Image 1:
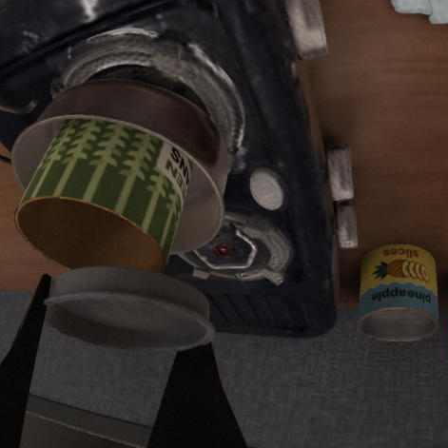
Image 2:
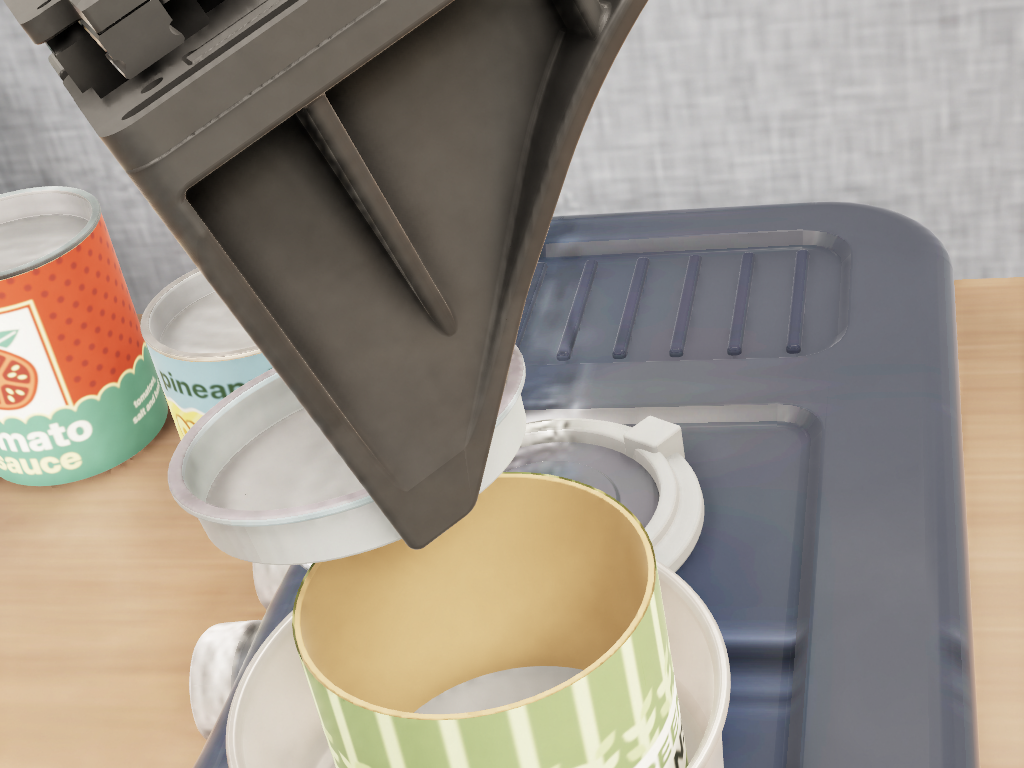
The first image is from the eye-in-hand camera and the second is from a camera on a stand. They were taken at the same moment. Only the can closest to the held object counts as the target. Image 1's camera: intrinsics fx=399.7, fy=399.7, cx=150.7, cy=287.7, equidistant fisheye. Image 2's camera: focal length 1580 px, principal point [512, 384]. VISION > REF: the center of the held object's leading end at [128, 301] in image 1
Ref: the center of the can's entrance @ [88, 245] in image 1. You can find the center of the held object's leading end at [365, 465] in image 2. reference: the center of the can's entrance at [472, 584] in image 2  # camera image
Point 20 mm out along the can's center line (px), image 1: [70, 291]
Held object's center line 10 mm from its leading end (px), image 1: [125, 327]
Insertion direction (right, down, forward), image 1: [0.27, -0.88, 0.38]
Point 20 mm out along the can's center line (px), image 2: [450, 492]
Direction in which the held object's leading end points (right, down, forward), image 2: [0.28, 0.86, 0.43]
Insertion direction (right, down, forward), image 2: [0.17, 0.82, 0.54]
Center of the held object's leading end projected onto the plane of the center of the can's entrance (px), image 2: [386, 543]
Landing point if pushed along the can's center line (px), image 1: [141, 260]
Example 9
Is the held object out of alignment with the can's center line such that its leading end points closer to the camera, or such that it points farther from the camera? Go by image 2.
Closer
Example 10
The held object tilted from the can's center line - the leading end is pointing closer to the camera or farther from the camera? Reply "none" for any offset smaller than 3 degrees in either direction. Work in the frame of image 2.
Closer
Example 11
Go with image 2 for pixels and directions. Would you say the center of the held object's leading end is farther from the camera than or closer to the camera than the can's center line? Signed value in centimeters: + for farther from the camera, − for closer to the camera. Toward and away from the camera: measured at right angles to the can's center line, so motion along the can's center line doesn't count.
+1.75
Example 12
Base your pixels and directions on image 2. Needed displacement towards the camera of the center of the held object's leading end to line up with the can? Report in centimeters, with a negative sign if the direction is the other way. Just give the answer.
+1.75
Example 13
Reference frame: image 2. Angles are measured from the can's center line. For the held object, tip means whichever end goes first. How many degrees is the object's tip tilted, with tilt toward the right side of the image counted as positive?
5.4°
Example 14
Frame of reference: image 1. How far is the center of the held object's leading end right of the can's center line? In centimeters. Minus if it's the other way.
+2.14
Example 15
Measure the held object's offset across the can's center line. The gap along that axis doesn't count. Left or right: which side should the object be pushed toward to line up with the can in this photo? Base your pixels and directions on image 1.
left
